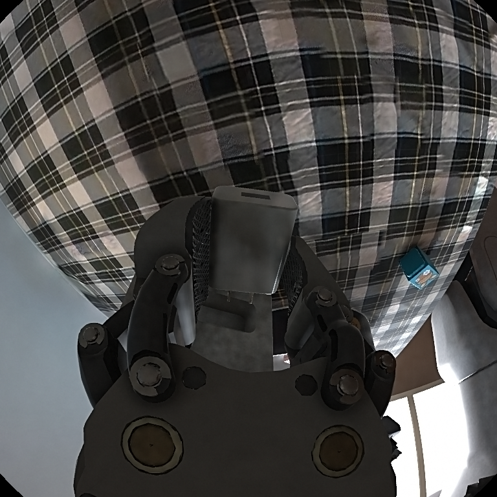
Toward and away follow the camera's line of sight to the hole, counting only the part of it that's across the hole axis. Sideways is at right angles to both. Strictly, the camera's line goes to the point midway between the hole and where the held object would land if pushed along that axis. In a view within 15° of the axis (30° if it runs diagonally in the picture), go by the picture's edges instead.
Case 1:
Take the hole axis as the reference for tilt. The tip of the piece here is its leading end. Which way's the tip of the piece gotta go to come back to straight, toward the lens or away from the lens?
Away

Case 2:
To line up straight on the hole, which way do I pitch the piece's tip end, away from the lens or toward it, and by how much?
Away from the lens, 4°

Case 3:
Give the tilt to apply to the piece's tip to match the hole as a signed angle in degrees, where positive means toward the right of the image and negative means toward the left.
-18°

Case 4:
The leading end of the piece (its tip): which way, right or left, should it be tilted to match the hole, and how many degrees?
Left, 18°

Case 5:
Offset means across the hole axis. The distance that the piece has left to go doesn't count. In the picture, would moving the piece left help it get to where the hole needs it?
Yes

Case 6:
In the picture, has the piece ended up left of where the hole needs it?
No

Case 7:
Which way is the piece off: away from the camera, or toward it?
away
